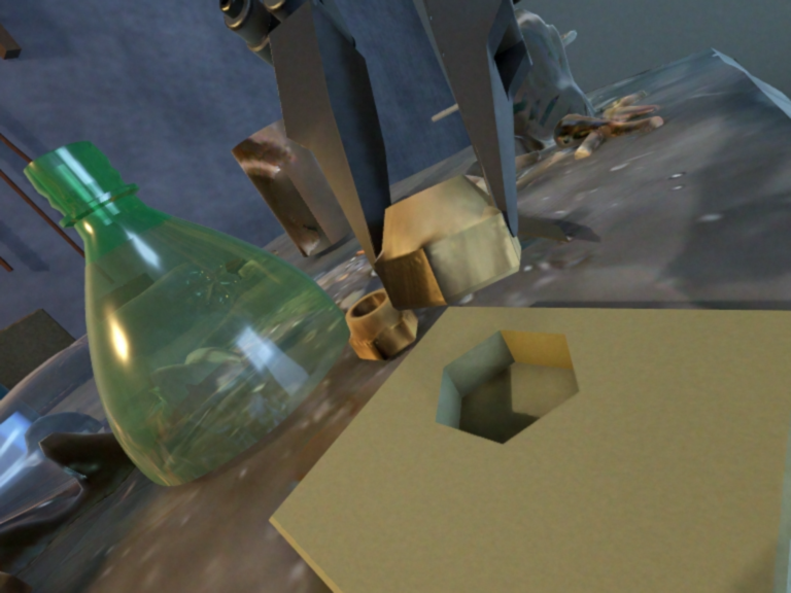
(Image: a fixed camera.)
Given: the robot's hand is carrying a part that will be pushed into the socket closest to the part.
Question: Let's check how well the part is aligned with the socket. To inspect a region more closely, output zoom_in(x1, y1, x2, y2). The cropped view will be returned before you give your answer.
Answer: zoom_in(370, 110, 760, 500)
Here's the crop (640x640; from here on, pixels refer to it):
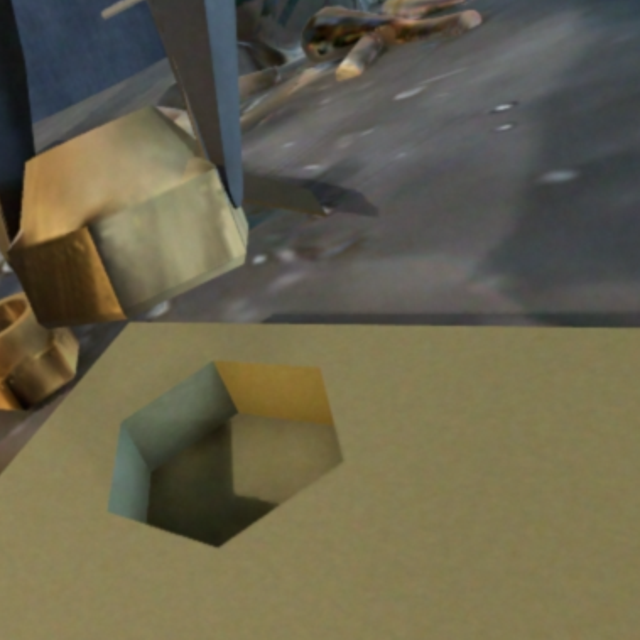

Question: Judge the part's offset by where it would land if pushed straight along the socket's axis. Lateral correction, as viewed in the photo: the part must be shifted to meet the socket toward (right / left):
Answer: Left

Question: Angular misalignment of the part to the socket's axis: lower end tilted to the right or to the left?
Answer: Left

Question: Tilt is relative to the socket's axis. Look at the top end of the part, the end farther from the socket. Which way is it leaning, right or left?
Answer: Right

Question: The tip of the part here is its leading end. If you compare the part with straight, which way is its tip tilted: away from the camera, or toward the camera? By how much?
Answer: Toward the camera, 14 degrees

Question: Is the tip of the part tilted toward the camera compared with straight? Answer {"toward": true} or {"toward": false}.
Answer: {"toward": true}

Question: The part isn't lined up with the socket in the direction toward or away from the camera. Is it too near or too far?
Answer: Too far

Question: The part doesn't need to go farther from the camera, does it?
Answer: No, it doesn't.
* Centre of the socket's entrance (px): (215,438)
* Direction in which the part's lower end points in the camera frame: [0.40, 0.90, 0.18]
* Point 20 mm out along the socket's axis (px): (152,318)
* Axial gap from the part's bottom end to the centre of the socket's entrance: 2.4 cm
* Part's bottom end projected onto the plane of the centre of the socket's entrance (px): (221,424)
